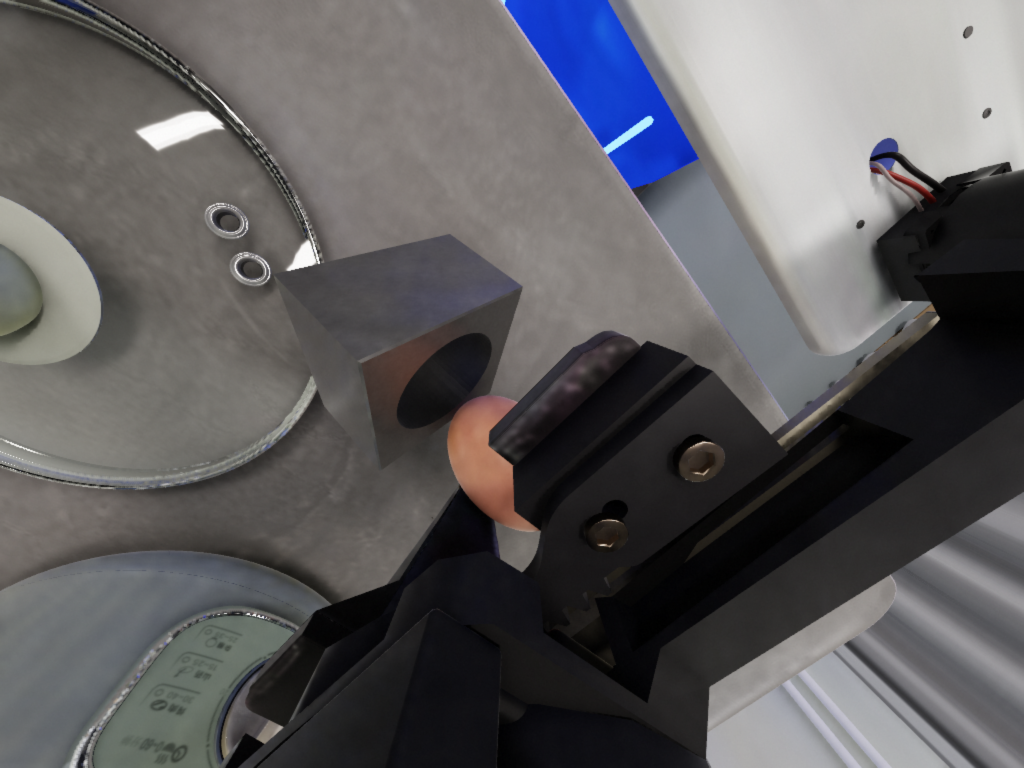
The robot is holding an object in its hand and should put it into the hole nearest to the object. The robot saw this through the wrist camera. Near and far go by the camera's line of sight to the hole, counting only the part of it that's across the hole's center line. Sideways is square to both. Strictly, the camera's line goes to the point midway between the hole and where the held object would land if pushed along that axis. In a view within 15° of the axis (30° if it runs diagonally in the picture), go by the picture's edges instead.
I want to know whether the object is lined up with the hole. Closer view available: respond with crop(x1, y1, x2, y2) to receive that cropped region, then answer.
crop(360, 280, 550, 470)
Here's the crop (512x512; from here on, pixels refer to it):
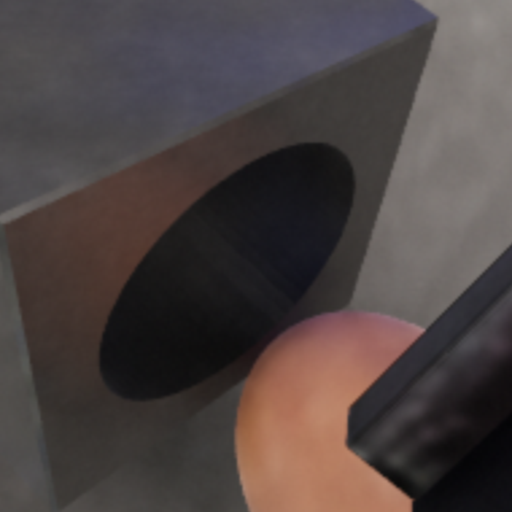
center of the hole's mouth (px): (240, 277)
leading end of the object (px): (286, 341)
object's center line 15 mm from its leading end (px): (339, 408)
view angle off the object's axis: 66.0°
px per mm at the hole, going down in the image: 7.5
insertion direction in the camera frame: [-0.73, -0.62, 0.28]
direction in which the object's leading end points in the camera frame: [-0.62, -0.69, 0.37]
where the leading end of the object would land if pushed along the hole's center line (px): (282, 337)
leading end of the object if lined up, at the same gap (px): (244, 282)

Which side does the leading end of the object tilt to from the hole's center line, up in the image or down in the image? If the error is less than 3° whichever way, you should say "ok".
up

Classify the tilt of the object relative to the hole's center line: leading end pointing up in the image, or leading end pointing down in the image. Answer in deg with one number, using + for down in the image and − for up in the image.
-7.6

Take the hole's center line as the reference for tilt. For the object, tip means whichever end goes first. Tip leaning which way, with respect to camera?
Away from the camera.

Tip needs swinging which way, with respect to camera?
Toward the camera.

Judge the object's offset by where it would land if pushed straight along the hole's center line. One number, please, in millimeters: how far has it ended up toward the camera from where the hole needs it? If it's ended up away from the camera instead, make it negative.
-27.9 mm

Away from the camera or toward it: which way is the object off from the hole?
away

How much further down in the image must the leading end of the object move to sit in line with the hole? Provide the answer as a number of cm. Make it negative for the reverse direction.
-0.22
